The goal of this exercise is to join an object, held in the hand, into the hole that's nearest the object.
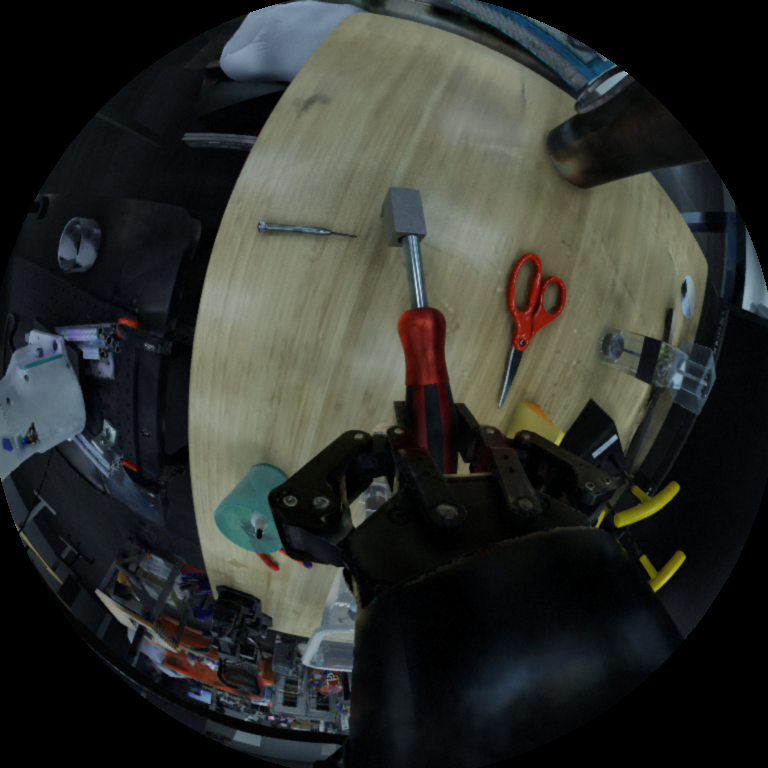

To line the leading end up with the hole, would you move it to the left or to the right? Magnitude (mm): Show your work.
Leading end at (410, 238), hole at (405, 239)
Gap along the axis ≈ 3.4 mm
Pushed straight in, it lands at (409, 234)
Its miss has a component of 4.5 px to the right
Scale that way ≈ 1.53 px/mm
Offset = 4.5 / 1.53 = 2.9 mm
Final answer: left, 2.9 mm
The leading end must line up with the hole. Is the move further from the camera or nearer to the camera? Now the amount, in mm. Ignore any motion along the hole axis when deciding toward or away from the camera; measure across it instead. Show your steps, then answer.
Leading end at (410, 238), hole at (405, 239)
Gap along the axis ≈ 3.4 mm
Pushed straight in, it lands at (409, 234)
Its miss has a component of 5.0 px nearer to the camera
Scale that way ≈ 0.73 px/mm
Offset = 5.0 / 0.73 = 6.8 mm
Final answer: further, 6.8 mm
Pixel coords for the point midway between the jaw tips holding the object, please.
(427, 417)
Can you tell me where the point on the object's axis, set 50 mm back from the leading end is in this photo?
(419, 312)
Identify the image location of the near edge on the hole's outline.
(405, 235)
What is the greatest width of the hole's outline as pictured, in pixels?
17 px
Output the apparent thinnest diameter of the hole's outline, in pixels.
8 px
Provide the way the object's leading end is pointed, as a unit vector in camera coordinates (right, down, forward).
[-0.09, -0.99, -0.04]
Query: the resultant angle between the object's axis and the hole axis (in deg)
2 degrees
